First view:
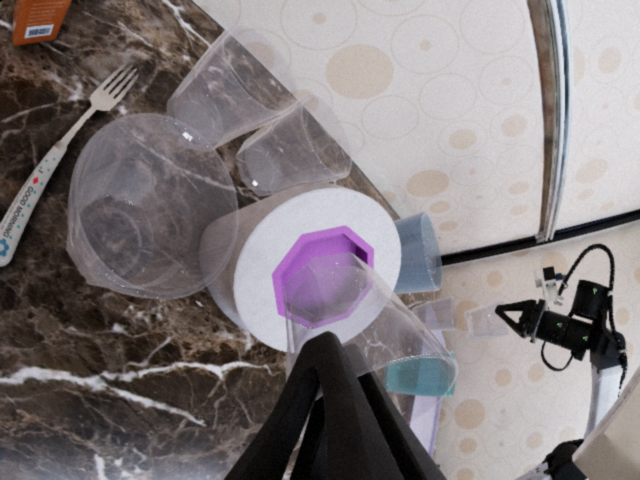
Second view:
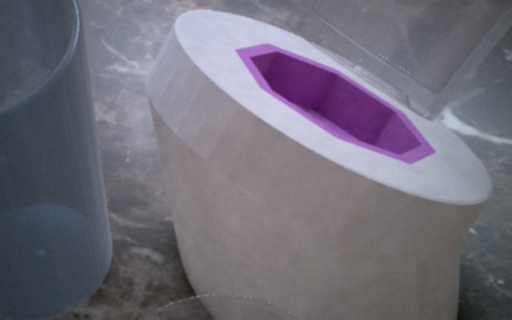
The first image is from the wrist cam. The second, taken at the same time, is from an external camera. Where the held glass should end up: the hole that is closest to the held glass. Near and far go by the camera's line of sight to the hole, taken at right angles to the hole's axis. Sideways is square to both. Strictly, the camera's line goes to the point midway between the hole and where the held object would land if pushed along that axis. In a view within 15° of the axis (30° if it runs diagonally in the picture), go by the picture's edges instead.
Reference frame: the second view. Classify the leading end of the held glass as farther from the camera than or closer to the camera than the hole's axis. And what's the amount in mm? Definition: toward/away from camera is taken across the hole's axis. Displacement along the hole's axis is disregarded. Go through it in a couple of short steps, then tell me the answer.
The second view: leading end at (357, 73), hole at (336, 101)
The first view: leading end at (330, 292), hole at (327, 281)
Let g be the gap along the axis, d the offset away from the second view's camera, and s the offset to the right in the second view
s ≈ 2.0 mm
In the second view it looks 12.8 mm out along the axis: 0.96 g + 0.26 d = 12.8
In the first view it looks -3.8 mm across the axis (right is positive): -0.91 d - 0.42 s = -3.8
Solving: g = 12.5 mm, d = 3.3 mm
=> Farther, 3.3 mm
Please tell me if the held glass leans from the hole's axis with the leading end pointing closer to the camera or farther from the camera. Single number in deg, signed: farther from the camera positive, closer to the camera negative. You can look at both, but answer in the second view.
-13
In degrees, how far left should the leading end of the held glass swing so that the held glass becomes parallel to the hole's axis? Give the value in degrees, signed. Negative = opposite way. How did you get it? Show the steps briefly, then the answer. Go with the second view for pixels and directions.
Leading end at (357, 73)
30 mm back along its center line: (403, 5)
If it were straight, that would be at (397, 3)
The difference has a component of 6.6 px right
At about 2.74 px/mm, that's 6.6 / 2.74 = 2.4 mm
Its rear end leans asin(2.4 / 30) = 5° that way, so its leading end points left
=> -5
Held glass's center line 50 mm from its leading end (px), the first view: (353, 348)
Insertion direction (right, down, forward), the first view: [-0.40, -0.32, 0.86]
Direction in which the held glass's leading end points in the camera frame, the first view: [-0.23, -0.48, 0.85]
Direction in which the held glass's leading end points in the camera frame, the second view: [-0.55, 0.83, 0.10]
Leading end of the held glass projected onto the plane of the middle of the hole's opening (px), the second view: (342, 101)
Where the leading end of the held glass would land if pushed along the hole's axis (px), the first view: (323, 284)
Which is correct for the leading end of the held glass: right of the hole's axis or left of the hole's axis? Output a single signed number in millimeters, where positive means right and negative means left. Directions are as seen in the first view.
-3.8
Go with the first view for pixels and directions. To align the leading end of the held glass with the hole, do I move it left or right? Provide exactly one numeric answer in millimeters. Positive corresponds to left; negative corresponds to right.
-3.8
